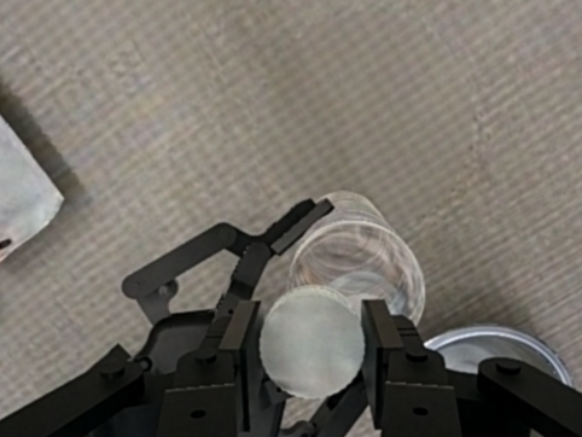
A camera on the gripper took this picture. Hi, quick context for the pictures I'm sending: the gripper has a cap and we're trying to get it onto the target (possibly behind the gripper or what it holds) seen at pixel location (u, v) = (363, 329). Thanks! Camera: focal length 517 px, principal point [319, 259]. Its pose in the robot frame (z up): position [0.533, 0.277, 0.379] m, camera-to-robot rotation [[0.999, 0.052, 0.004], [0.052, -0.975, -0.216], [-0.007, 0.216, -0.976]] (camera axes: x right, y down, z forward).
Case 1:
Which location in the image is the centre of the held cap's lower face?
[312, 334]

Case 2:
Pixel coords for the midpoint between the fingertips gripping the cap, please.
[312, 338]

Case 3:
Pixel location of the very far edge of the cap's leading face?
[316, 382]

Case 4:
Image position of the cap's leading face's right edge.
[362, 330]

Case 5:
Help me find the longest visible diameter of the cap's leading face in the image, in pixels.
98

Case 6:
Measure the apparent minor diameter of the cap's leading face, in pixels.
97

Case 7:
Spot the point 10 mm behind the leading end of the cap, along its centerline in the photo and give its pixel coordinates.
[311, 342]

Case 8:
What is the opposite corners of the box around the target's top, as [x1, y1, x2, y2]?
[325, 293, 400, 364]

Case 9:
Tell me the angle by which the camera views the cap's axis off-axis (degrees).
13

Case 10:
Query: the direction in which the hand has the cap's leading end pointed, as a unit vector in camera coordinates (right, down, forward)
[0.01, -0.09, 1.00]

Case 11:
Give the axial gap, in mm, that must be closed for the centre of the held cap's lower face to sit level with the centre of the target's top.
10 mm

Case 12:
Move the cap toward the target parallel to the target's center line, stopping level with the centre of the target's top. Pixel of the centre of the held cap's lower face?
[313, 323]

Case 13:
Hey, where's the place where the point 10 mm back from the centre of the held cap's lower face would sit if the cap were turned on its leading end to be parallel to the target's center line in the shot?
[311, 346]

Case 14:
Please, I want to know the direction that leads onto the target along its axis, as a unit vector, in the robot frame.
[0.00, 0.00, -1.00]

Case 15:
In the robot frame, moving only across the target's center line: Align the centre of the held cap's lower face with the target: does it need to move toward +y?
No

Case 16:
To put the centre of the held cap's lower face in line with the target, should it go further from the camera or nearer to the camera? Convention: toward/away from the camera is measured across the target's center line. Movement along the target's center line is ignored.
Further

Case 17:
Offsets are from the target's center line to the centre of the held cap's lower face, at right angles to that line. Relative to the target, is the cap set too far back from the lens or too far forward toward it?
Too far forward toward the lens, 3 mm.

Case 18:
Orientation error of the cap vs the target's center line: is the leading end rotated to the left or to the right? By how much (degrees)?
1° left

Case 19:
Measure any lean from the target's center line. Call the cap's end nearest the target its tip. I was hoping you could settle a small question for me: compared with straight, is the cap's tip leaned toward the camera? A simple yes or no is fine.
No

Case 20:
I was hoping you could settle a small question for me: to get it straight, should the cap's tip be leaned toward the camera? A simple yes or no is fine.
Yes

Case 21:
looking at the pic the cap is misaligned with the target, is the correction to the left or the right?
to the right

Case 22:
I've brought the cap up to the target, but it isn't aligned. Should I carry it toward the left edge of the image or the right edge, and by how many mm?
The right edge, 16 mm
